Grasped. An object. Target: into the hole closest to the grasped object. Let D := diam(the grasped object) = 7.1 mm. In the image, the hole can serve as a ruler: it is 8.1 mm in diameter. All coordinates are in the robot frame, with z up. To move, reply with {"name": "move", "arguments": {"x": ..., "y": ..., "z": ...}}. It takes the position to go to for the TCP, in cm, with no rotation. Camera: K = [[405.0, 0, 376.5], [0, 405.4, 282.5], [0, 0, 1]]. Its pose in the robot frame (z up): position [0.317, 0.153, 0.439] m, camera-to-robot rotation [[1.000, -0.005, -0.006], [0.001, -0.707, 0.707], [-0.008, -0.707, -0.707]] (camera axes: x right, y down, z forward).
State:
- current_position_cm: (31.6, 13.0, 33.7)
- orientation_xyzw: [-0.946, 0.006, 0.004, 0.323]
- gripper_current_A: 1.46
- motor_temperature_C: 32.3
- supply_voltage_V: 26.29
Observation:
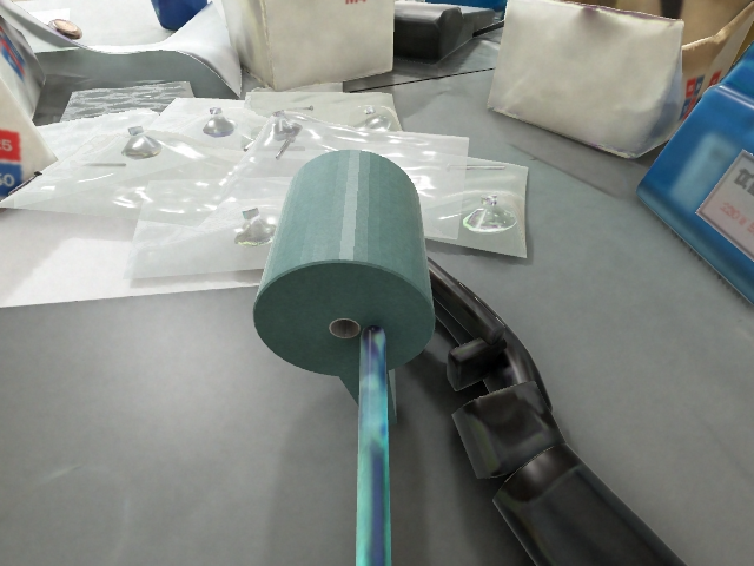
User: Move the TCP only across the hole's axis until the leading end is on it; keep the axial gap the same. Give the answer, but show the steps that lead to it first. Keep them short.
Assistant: Now at (31.6, 13.0, 33.7)
Move by (-0.8, 0.0, 0.0)
x: 31.6 - 0.8 = 30.8
y: 13.0 + 0.0 = 13.0
z: 33.7 + 0.0 = 33.7
Answer: {"name": "move", "arguments": {"x": 30.8, "y": 13.0, "z": 33.7}}
